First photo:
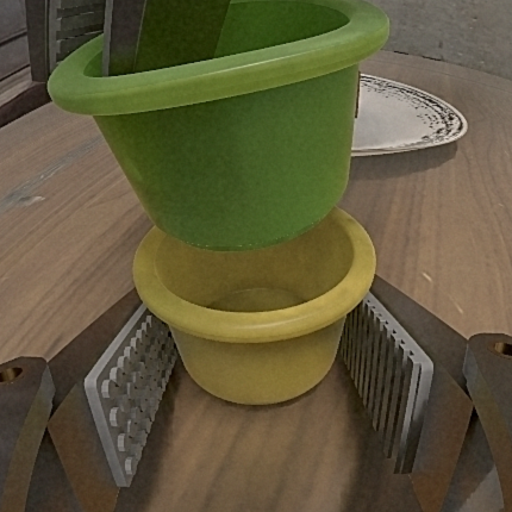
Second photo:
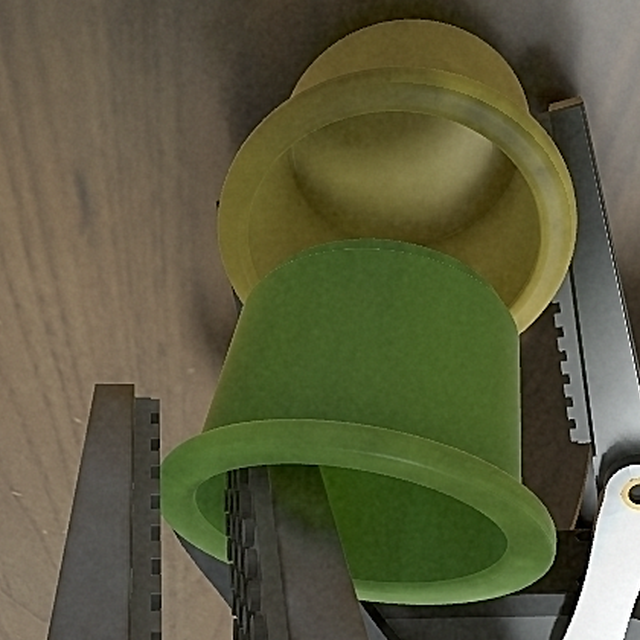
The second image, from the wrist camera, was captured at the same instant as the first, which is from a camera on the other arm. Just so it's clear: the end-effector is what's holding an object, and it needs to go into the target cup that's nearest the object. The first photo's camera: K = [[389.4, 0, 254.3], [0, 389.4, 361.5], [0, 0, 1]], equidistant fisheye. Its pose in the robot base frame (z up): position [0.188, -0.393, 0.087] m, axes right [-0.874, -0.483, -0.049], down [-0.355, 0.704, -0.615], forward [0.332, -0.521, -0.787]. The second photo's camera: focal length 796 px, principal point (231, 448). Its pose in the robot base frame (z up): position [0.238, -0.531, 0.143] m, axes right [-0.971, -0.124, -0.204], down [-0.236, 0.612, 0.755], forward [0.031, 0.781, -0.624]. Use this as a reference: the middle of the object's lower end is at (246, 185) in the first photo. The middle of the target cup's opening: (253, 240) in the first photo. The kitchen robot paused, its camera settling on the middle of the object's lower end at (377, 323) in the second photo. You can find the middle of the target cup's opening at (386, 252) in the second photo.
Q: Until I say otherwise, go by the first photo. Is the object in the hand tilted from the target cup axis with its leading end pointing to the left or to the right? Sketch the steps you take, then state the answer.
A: Leading end at (246, 185)
30 mm back along its center line: (215, 43)
If it were straight, that would be at (235, 35)
The difference has a component of 19.0 px to the left
At about 6.42 px/mm, that's 19.0 / 6.42 = 3.0 mm
Its rear end leans asin(3.0 / 30) = 6° that way, so its leading end points to the right
Answer: Right
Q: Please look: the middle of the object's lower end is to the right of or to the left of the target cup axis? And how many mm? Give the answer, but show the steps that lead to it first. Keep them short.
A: Leading end at (246, 185), target cup at (253, 240)
Gap along the axis ≈ 14.7 mm
Pushed straight in, it lands at (250, 245)
Its miss has a component of 3.0 px to the left
Scale that way ≈ 4.53 px/mm
Offset = 3.0 / 4.53 = 0.7 mm
Answer: Left, 0.7 mm
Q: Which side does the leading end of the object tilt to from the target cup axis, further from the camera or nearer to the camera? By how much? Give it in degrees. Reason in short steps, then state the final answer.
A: If it were straight, the object would be seen about 64° from end-on
It's seen about 53° from end-on
Its rear end leans 64 - 53 = 11° nearer to the camera, so its leading end points further from the camera
Answer: Further, 11 deg
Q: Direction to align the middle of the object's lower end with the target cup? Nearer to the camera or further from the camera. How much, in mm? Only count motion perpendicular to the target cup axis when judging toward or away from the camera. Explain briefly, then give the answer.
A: The first photo: leading end at (246, 185), target cup at (253, 240)
The second photo: leading end at (377, 323), target cup at (386, 252)
Let g be the gap along the axis, d the offset away from the first photo's camera, and s the offset to the right in the first photo
s ≈ -0.7 mm
In the first photo it looks 11.2 mm out along the axis: 0.83 g + 0.56 d = 11.2
In the second photo it looks 10.2 mm out along the axis: 0.59 g - 0.75 d - 0.3 s = 10.2
Solving: g = 14.7 mm, d = -1.8 mm
Answer: Further, 1.8 mm
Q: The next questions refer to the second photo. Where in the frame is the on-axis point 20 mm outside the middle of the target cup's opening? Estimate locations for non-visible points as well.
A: (375, 338)
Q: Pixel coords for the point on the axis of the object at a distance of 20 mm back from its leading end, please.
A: (358, 442)
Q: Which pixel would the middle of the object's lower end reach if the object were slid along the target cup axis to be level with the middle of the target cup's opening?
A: (385, 262)
